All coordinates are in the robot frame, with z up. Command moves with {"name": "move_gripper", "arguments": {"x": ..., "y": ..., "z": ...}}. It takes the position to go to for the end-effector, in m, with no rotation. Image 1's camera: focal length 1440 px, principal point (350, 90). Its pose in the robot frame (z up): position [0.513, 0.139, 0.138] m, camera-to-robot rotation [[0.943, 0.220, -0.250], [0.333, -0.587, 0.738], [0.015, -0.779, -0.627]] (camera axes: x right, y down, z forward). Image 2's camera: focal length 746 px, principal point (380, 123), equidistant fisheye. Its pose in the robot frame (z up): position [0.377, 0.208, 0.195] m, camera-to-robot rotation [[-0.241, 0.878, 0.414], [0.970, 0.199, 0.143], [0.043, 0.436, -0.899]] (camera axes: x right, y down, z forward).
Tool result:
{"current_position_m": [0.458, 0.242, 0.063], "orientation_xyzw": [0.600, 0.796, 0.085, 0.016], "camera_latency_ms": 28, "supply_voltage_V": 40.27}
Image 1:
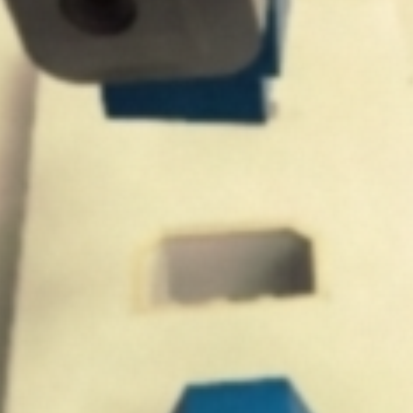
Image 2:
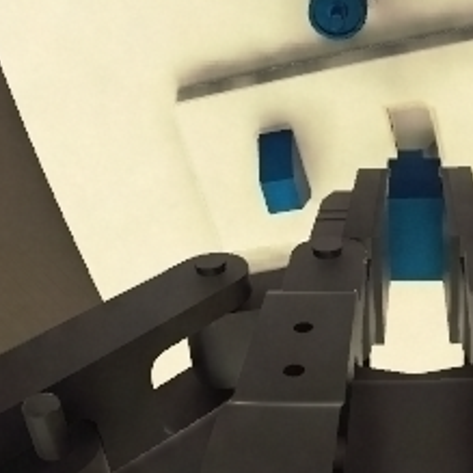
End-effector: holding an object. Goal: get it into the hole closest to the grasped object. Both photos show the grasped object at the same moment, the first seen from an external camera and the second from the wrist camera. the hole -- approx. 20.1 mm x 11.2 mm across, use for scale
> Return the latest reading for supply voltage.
40.27 V
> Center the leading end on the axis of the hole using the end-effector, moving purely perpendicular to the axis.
{"name": "move_gripper", "arguments": {"x": 0.460, "y": 0.245, "z": 0.063}}
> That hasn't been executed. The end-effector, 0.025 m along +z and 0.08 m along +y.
{"name": "move_gripper", "arguments": {"x": 0.458, "y": 0.322, "z": 0.088}}
